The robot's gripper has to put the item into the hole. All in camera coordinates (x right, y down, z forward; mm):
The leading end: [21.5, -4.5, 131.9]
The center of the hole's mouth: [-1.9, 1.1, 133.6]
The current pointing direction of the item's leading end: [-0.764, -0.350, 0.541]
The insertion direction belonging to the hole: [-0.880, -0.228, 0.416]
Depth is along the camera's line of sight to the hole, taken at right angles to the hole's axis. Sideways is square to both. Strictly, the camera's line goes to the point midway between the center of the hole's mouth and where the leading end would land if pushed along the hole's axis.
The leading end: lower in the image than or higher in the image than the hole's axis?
higher
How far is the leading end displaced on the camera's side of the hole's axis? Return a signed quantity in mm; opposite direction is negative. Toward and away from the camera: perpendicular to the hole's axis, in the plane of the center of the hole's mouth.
-7.6
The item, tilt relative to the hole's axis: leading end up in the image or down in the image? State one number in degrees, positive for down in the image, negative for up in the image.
-8
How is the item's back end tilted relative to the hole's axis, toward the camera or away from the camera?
toward
